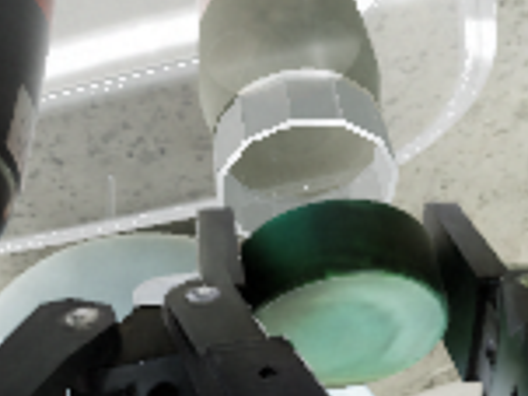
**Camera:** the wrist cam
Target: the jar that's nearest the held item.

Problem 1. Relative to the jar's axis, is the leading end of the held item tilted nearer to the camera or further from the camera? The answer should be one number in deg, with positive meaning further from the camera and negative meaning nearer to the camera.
-1.3

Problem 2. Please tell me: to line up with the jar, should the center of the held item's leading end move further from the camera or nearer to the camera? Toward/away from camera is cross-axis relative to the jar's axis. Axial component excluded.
Nearer

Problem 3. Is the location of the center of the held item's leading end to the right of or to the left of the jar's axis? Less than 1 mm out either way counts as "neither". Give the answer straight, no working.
Right

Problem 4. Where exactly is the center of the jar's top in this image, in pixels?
(307, 189)

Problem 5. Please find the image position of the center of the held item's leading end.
(331, 266)

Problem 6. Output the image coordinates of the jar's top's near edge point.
(294, 118)

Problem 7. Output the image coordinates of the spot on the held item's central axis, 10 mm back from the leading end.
(338, 306)

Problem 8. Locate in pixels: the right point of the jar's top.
(398, 173)

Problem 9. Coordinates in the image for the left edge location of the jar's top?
(216, 205)

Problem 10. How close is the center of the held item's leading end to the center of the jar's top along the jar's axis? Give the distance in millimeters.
9 mm

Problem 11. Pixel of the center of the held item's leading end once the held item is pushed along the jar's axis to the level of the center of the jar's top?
(325, 232)

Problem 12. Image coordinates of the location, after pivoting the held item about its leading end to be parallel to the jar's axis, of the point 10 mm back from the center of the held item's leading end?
(337, 305)
